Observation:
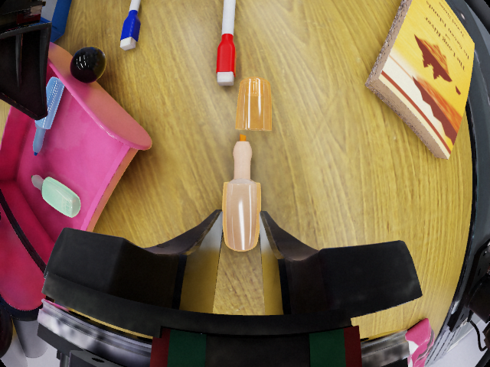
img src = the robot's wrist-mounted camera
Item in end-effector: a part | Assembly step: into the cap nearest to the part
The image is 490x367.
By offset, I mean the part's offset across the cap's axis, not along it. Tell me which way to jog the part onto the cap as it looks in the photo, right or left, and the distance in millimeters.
Right, 7 millimeters
